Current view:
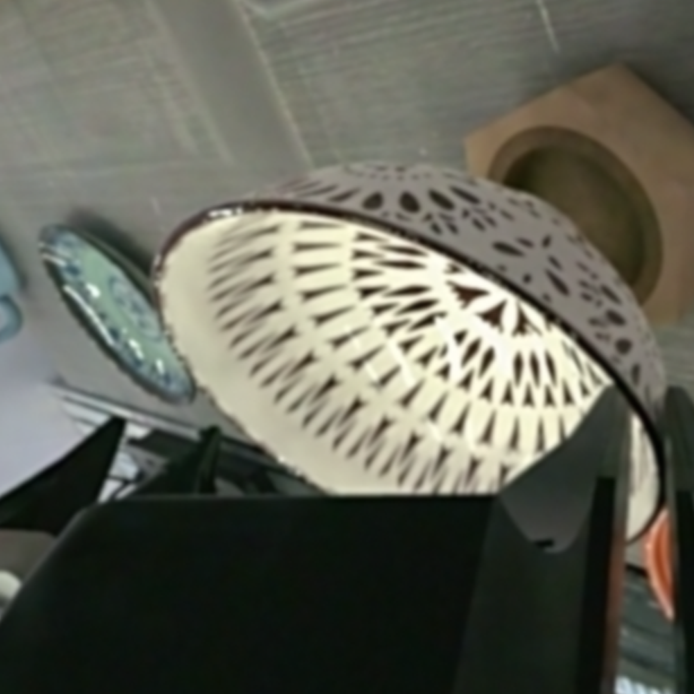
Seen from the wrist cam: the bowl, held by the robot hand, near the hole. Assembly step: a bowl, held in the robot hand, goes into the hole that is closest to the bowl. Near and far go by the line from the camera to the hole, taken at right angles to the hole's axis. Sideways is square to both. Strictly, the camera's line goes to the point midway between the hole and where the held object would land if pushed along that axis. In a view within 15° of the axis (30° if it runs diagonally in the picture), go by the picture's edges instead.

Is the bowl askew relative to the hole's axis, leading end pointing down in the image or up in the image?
Up
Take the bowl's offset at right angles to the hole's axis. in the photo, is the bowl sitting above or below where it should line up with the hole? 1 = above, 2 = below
1
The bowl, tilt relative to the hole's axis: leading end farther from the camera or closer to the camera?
Farther
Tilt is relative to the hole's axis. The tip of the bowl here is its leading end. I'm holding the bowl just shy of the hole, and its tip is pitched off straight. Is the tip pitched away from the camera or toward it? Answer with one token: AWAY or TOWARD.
AWAY
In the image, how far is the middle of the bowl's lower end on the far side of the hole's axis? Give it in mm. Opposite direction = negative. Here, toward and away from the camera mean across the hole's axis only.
-2.8
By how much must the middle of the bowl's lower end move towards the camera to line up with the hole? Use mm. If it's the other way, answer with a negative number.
-2.8
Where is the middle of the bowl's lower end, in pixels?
(520, 258)
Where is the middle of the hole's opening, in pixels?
(569, 230)
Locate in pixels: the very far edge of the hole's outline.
(521, 264)
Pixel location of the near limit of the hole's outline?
(625, 190)
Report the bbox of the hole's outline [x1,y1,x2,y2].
[499, 146, 645, 305]
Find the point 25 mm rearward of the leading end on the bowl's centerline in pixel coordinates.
(481, 317)
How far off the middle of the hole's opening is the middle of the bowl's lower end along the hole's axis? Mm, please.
26.1 mm
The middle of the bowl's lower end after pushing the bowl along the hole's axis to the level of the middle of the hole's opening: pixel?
(571, 222)
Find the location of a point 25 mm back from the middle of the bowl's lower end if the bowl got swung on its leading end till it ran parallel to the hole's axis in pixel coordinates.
(460, 300)
